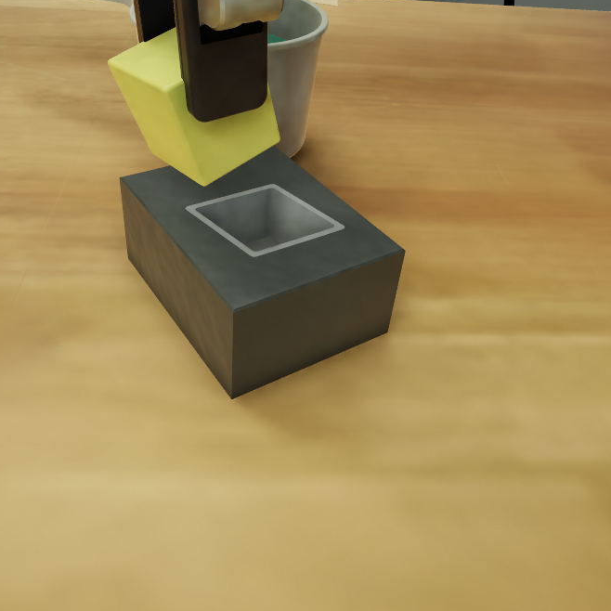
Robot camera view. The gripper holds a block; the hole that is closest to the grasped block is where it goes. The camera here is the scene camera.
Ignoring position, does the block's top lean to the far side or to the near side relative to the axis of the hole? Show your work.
Lower end at [215, 147]
10 mm back along its center line: [205, 121]
If it were straight, that would be at [215, 117]
The difference has a component of 2.8 px to the near side
At about 1.48 px/mm, that's 2.8 / 1.48 = 1.9 mm
Its top leans asin(1.9 / 10) = 11° that way, so its lower end points to the far side
Answer: near side
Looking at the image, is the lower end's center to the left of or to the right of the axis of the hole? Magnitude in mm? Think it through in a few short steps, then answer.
Lower end at [215, 147], hole at [264, 217]
Gap along the axis ≈ 20.0 mm
Pushed straight in, it lands at [215, 203]
Its miss has a component of 49.2 px left
Scale that way ≈ 3.11 px/mm
Offset = 49.2 / 3.11 = 15.8 mm
Answer: left, 15.8 mm
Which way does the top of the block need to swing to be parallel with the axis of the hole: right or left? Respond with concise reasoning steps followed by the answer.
Lower end at [215, 147]
10 mm back along its center line: [205, 121]
If it were straight, that would be at [215, 117]
The difference has a component of 9.5 px left
At about 3.4 px/mm, that's 9.5 / 3.4 = 2.8 mm
Its top leans asin(2.8 / 10) = 16° that way, so its lower end points right
Answer: right
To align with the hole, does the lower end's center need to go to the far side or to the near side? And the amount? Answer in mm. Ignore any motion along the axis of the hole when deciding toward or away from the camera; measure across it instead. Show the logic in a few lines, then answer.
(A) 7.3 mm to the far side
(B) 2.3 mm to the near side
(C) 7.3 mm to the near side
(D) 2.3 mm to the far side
Lower end at [215, 147], hole at [264, 217]
Gap along the axis ≈ 20.0 mm
Pushed straight in, it lands at [215, 203]
Its miss has a component of 12.2 px to the far side
Scale that way ≈ 1.68 px/mm
Offset = 12.2 / 1.68 = 7.3 mm
Answer: C
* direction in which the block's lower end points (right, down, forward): [0.21, 0.62, 0.76]
